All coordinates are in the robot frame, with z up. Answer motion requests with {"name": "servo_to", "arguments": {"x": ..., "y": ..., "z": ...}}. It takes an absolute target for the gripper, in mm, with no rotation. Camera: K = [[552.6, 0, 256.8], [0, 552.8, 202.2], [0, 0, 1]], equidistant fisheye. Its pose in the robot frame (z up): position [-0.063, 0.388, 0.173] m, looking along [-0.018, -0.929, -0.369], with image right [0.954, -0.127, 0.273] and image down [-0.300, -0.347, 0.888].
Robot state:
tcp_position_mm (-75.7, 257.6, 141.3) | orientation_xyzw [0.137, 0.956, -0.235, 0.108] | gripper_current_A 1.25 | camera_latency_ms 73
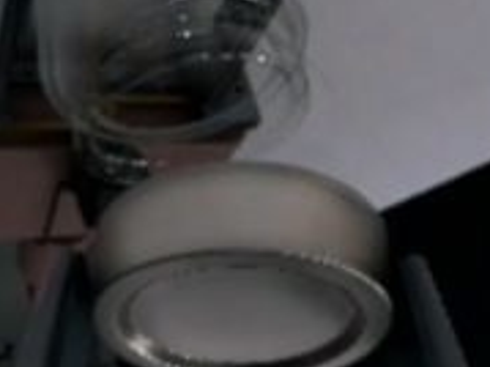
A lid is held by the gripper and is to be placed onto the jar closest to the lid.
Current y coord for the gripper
257.6
